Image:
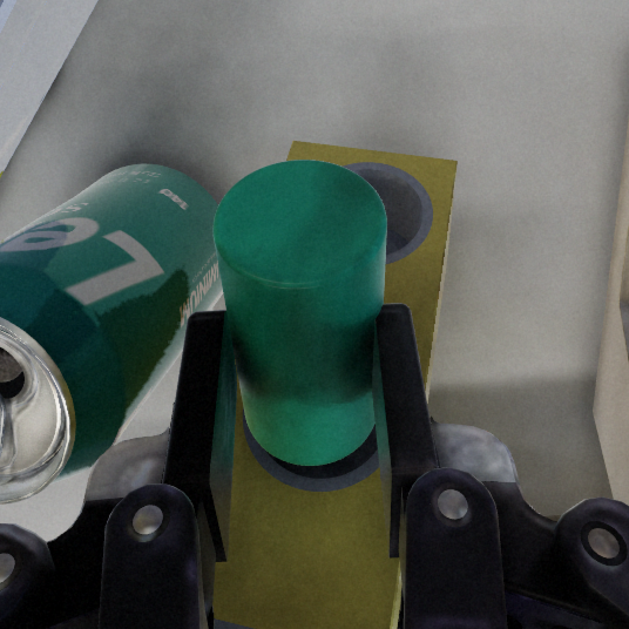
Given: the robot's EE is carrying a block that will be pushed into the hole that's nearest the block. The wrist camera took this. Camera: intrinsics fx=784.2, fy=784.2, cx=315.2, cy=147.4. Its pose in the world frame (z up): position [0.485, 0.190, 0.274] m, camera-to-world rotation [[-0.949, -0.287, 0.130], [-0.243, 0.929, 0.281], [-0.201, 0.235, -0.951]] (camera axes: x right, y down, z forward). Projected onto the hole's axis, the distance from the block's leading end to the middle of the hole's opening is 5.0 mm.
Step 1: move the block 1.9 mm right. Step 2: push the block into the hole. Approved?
No. Tilt the block's tail end 2° left and 5° closer to the camera, pivoting on its leading end. Then make that move, and slide it straight in.

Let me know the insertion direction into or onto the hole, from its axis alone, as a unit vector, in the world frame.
[-0.16, 0.82, -0.56]

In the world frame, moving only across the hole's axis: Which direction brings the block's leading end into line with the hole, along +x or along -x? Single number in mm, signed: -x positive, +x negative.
1.6

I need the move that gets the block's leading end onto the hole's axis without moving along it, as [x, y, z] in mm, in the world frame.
[-1.6, -0.9, -0.8]

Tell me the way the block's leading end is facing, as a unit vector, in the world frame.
[-0.16, 0.87, -0.47]
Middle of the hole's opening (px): (321, 409)
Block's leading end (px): (311, 402)
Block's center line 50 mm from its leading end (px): (300, 253)
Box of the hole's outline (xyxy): [254, 348, 389, 478]
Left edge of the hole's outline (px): (254, 420)
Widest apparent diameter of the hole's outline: 135 px
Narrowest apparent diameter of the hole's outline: 129 px
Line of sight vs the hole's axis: 24°
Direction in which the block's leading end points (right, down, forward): [0.04, 0.74, 0.67]
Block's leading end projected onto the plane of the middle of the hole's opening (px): (313, 412)
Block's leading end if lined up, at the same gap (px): (320, 399)
